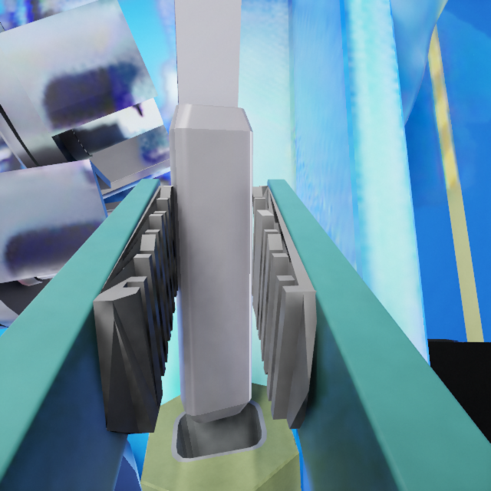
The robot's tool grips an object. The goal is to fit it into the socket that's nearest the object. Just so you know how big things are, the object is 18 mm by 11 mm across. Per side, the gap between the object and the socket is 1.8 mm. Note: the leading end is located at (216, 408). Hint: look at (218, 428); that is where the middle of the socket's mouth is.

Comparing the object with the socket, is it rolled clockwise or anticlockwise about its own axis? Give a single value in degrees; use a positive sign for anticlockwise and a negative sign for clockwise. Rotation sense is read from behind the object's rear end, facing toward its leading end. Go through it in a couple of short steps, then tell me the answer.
Across its leading end, its midline runs from (187, 415) to (243, 401)
Matched to the socket, that would run from (187, 410) to (244, 406)
So it's rolled about 14° anticlockwise
Answer: 14
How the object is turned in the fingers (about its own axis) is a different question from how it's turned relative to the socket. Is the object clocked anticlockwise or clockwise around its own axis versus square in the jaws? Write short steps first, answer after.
Across its leading end, its midline runs from (187, 415) to (243, 401)
Square in the fingers, that would run from (187, 409) to (244, 407)
So it's rolled about 16° anticlockwise
Answer: Anticlockwise
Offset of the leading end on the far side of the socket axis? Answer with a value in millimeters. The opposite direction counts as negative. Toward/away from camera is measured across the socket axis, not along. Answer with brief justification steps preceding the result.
Leading end at (216, 408), socket at (218, 428)
Gap along the axis ≈ 2.6 mm
Pushed straight in, it lands at (217, 416)
Its miss has a component of 11.8 px further from the camera
Scale that way ≈ 2.98 px/mm
Offset = 11.8 / 2.98 = 4.0 mm
Answer: 4.0
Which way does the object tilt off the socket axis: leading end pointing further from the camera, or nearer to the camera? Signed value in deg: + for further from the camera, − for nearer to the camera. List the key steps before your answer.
If it were straight, the object would be seen about 47° from end-on
It's seen about 51° from end-on
Its rear end leans 51 - 47 = 4° further from the camera, so its leading end points nearer to the camera
Answer: -4
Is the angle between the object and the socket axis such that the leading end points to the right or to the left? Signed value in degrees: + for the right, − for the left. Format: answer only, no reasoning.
-6
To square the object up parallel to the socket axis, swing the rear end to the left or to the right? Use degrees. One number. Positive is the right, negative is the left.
-6
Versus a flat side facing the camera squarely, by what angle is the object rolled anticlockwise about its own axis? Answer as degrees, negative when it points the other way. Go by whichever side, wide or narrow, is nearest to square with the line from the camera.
15
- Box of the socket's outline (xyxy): [174, 400, 264, 461]
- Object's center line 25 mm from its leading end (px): (214, 323)
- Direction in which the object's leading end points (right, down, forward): [0.00, 0.97, 0.23]
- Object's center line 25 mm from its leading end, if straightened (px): (204, 328)
